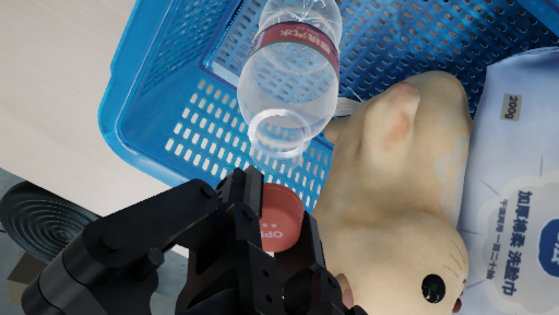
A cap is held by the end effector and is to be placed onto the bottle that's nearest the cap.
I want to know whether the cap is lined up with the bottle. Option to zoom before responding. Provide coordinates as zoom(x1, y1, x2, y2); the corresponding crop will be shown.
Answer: zoom(180, 70, 370, 260)
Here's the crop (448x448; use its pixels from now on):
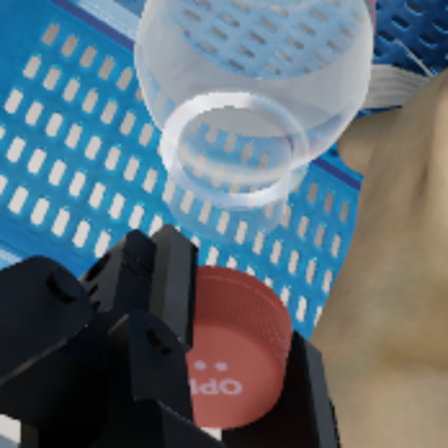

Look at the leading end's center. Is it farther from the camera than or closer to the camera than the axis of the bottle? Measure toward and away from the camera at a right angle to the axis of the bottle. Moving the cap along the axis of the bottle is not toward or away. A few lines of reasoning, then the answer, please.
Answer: Leading end at [217, 323], bottle at [234, 154]
Gap along the axis ≈ 37.8 mm
Pushed straight on, it lands at [240, 197]
Its miss has a component of 40.8 px farther from the camera
Scale that way ≈ 3.54 px/mm
Offset = 40.8 / 3.54 = 11.5 mm
Answer: Farther

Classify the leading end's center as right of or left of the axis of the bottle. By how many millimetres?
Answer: Right, 3.0 mm

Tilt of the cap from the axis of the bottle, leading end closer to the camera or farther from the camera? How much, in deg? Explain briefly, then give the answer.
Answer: Leading end at [217, 323]
10 mm back along its center line: [209, 359]
If it were straight, that would be at [210, 363]
The difference has a component of 3.1 px closer to the camera
At about 3.48 px/mm, that's 3.1 / 3.48 = 0.9 mm
Its rear end leans asin(0.9 / 10) = 5° that way, so its leading end points farther from the camera
Answer: Farther, 5°

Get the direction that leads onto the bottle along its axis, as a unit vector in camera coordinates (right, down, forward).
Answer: [0.12, -0.65, 0.75]

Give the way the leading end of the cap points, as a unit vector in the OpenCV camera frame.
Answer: [0.14, -0.58, 0.80]

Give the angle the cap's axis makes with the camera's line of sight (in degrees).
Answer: 43°

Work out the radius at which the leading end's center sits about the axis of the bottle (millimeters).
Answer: 11.9 mm
